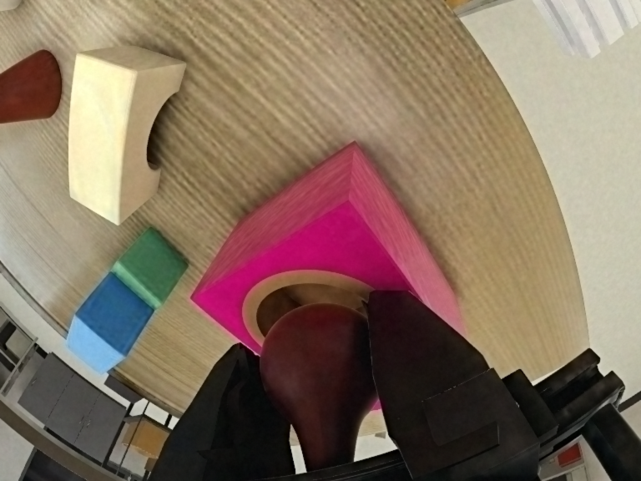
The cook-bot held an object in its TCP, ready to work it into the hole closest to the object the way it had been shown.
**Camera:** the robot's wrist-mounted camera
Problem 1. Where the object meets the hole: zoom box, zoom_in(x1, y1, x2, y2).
zoom_in(180, 191, 470, 481)
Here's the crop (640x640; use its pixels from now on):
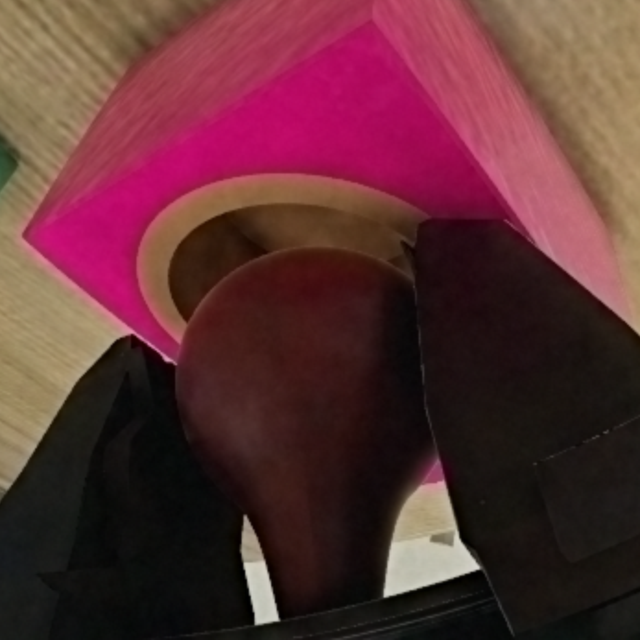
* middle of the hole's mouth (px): (306, 307)
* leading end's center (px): (314, 331)
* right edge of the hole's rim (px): (446, 327)
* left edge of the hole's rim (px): (168, 282)
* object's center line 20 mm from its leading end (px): (321, 458)
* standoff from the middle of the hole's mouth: 0.42 cm
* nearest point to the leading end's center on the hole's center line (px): (302, 332)
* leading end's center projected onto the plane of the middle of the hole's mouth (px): (318, 306)

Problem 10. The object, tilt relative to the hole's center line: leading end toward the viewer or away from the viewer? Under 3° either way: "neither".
away

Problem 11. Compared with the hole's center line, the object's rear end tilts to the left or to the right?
right

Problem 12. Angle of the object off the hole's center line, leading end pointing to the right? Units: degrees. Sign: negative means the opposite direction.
-8
